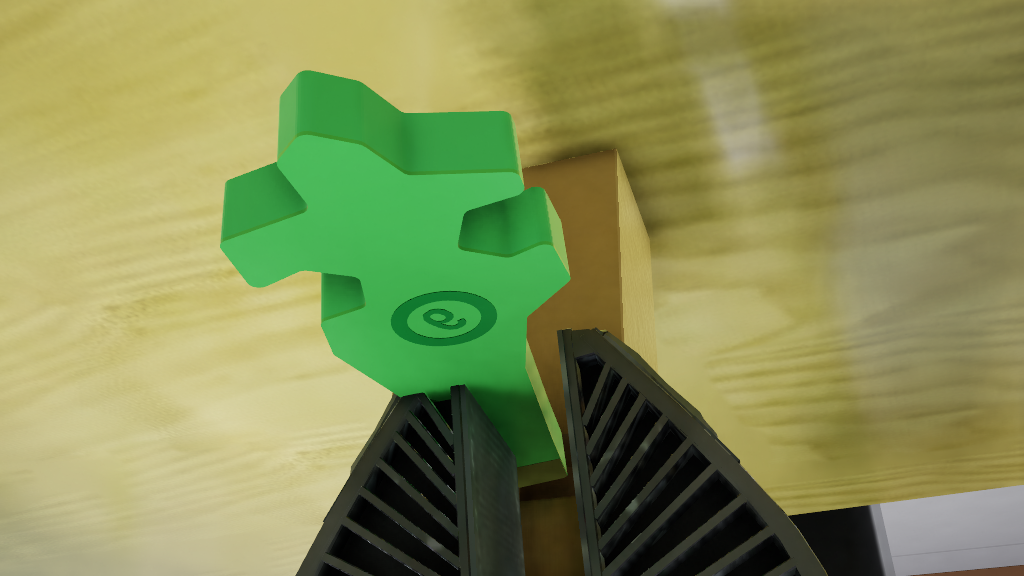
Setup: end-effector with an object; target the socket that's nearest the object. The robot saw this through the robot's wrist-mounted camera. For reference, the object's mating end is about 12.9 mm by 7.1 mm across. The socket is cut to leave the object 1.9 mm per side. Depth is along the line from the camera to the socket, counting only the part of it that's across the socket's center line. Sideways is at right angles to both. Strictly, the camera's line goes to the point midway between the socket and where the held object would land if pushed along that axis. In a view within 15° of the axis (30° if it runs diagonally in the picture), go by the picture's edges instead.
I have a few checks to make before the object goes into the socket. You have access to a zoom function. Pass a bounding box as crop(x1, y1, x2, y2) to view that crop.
crop(350, 236, 690, 576)
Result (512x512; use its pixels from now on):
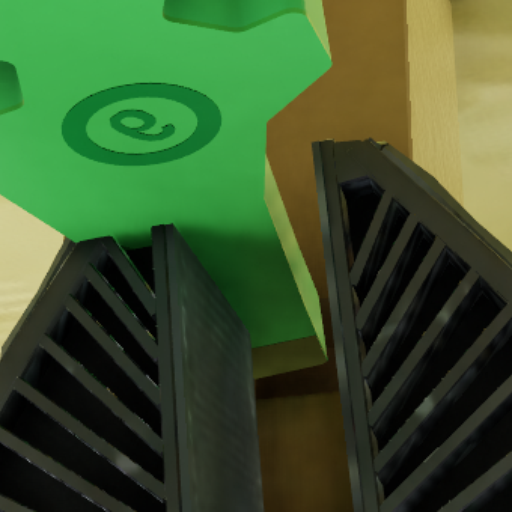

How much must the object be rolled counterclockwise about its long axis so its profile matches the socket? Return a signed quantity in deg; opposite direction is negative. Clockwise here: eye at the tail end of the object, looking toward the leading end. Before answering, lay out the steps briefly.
Across its leading end, its midline runs from (206, 357) to (319, 337)
Matched to the socket, that would run from (205, 350) to (320, 344)
So it's rolled about 7° counterclockwise
Answer: -7

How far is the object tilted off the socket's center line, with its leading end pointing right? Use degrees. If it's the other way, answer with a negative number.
-4

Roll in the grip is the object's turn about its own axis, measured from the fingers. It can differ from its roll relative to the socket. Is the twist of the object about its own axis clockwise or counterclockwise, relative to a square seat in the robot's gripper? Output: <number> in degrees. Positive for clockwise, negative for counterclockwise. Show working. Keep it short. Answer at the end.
Across its leading end, its midline runs from (206, 357) to (319, 337)
Square in the fingers, that would run from (205, 355) to (319, 338)
So it's rolled about 2° counterclockwise
Answer: -2

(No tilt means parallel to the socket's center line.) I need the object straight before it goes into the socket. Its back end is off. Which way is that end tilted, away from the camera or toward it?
Toward the camera.

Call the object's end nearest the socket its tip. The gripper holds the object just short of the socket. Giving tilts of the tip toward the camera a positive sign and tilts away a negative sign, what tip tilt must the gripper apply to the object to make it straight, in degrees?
+8°

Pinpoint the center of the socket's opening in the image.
(291, 348)

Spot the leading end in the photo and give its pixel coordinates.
(262, 347)

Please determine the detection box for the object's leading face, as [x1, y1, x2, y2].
[202, 305, 324, 389]

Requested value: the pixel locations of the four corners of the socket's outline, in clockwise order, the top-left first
(220, 310), (366, 292), (367, 388), (215, 404)

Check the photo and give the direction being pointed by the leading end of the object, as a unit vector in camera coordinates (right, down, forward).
[0.20, 0.51, 0.84]

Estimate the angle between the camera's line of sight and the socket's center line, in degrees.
30 deg

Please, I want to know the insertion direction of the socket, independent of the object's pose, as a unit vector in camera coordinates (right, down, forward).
[0.33, 0.56, 0.76]

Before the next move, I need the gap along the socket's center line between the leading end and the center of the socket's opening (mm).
3.8 mm

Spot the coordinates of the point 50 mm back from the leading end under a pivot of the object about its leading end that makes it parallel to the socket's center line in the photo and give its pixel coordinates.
(52, 80)

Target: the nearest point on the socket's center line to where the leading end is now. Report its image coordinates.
(280, 333)

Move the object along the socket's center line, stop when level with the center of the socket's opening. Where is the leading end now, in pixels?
(274, 361)
